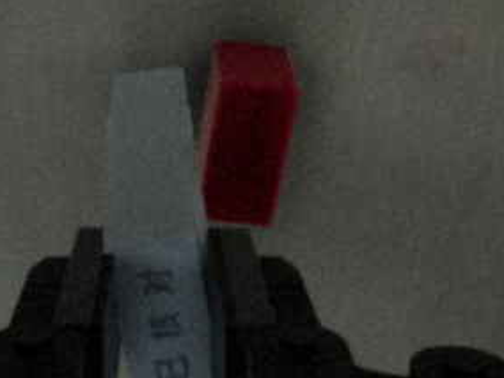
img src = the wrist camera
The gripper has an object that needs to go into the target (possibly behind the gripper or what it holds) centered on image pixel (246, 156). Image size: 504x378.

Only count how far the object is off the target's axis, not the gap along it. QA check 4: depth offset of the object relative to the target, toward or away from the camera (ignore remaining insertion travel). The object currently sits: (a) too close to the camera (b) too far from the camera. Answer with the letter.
a
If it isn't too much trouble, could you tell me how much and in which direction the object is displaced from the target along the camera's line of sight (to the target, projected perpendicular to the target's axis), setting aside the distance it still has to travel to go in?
8 mm toward the camera
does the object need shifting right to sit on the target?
yes
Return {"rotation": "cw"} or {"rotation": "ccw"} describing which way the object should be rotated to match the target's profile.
{"rotation": "cw"}
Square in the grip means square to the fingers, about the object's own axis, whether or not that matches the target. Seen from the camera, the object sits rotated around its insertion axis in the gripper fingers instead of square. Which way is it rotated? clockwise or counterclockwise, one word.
counterclockwise
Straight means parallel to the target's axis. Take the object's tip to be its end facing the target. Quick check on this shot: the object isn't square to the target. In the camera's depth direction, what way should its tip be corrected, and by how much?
Toward the camera, 2°
